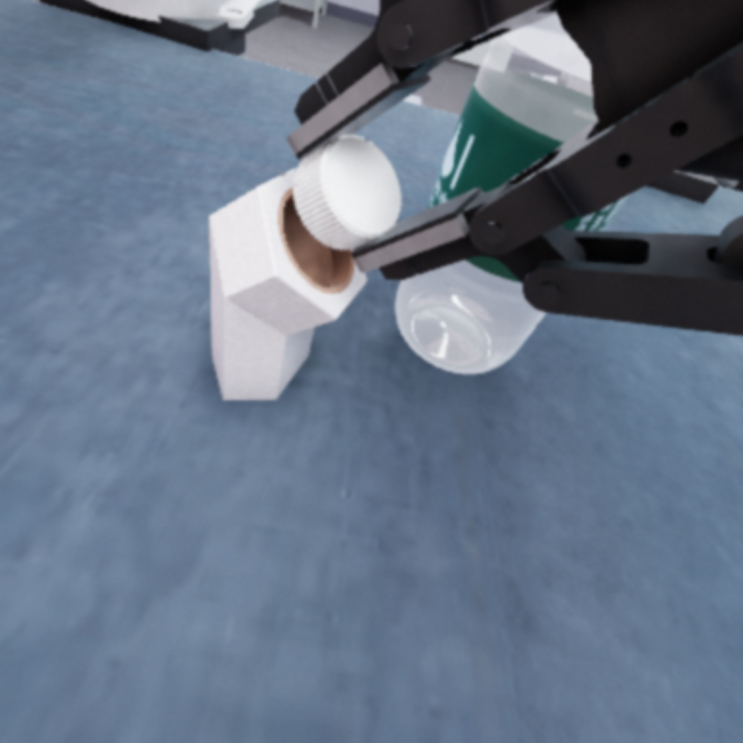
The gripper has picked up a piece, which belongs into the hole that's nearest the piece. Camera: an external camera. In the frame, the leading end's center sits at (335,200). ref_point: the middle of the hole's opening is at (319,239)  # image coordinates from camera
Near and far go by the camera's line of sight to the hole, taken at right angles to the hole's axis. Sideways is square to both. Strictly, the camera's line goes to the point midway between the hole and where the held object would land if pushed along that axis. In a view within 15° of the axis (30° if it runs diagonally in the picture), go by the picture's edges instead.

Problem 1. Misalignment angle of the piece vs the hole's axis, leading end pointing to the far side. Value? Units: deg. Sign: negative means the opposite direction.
16.4
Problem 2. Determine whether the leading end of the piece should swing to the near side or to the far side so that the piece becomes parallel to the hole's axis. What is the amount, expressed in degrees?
16.4° to the near side
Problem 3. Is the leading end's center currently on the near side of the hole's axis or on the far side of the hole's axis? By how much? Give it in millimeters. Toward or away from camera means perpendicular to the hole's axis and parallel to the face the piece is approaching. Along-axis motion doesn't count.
0.2 mm to the near side
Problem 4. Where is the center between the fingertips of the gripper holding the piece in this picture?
(355,190)
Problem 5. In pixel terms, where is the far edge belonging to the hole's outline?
(343,227)
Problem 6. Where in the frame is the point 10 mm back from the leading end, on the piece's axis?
(356,190)
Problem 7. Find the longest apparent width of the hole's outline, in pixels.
103
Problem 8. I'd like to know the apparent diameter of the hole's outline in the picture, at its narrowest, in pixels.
58
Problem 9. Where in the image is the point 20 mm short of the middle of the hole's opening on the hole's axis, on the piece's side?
(369,216)
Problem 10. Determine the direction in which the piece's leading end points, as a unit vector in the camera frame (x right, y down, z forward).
[-0.65, 0.15, 0.74]
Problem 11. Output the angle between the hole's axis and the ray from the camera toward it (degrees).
55.4
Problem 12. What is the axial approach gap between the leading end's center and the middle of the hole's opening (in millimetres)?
11.8
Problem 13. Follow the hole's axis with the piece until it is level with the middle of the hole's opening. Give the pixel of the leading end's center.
(307,215)
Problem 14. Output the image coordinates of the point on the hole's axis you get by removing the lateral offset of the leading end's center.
(348,226)
